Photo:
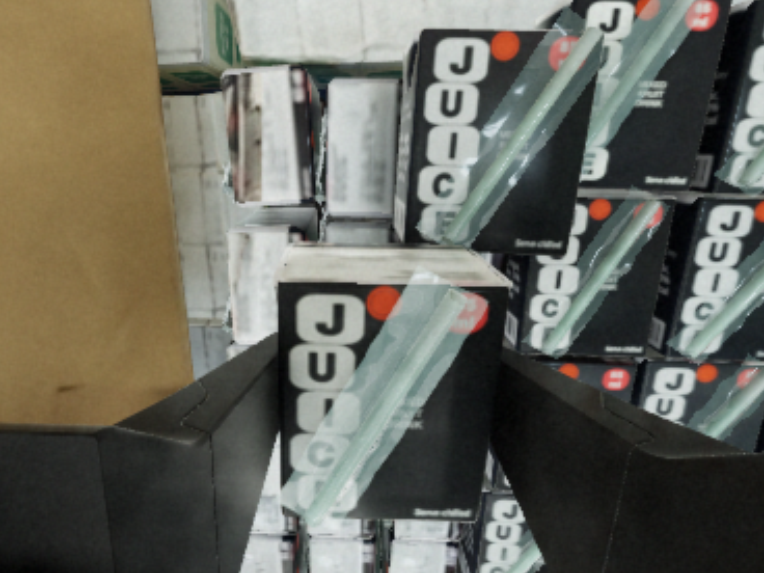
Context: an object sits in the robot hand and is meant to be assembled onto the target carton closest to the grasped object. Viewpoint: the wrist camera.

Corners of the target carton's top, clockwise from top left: (323, 221), (407, 224), (397, 346), (320, 342)
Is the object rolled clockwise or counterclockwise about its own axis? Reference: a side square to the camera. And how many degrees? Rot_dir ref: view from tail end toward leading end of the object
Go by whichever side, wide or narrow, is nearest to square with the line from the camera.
12 degrees clockwise
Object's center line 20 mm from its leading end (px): (380, 379)
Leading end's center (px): (372, 339)
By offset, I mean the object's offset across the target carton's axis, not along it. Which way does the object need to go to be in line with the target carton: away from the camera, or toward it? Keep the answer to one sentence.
It needs to go toward the camera.
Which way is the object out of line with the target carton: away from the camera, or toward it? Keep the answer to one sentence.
It is out of line away from the camera.
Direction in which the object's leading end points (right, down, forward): [0.02, -0.25, 0.97]
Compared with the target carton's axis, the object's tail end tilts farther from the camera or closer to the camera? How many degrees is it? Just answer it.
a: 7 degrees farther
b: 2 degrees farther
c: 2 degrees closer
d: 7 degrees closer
b
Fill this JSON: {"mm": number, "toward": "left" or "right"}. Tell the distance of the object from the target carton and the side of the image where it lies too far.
{"mm": 1.8, "toward": "right"}
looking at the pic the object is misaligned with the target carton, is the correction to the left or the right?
to the left
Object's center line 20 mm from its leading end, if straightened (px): (377, 377)
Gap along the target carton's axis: 39.3 mm
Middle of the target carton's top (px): (361, 285)
